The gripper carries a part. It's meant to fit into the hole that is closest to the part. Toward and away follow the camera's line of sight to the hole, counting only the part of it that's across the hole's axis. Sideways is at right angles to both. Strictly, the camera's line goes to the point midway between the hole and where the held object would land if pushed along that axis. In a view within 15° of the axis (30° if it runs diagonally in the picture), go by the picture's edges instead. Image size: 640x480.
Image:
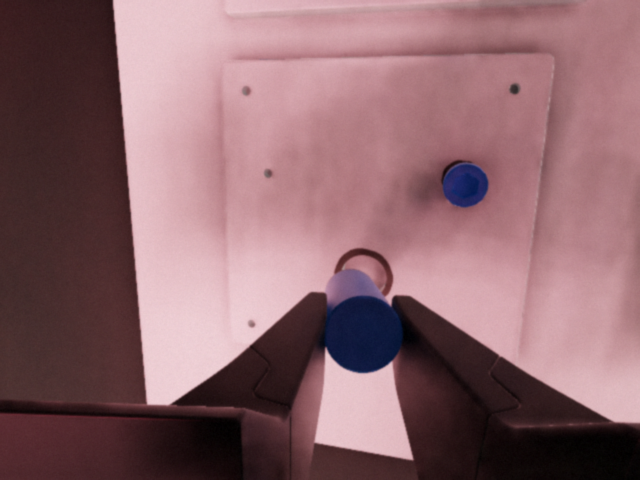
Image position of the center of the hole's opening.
(363, 277)
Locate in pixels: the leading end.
(350, 294)
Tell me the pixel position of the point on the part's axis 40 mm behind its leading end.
(359, 323)
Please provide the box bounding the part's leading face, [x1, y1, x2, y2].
[324, 268, 376, 319]
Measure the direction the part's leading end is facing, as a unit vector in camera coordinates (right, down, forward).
[0.02, -0.05, 1.00]
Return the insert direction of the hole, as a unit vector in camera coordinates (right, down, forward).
[0.24, -0.22, 0.94]
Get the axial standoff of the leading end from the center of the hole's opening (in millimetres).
28.2 mm
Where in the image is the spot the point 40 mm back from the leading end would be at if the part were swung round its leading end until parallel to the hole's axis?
(318, 353)
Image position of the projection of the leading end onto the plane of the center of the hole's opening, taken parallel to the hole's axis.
(364, 268)
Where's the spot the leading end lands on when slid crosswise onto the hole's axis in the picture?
(349, 304)
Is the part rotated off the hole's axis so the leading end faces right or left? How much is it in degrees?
left, 7°
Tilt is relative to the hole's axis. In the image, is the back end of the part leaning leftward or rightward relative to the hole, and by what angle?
Rightward, 7°
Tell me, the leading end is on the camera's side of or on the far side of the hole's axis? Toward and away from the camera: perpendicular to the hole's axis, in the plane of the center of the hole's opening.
camera's side
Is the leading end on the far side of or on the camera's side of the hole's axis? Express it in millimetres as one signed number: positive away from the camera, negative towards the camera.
-3.3
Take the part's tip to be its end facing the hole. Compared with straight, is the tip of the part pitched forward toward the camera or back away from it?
The tip is pitched back away from the camera.
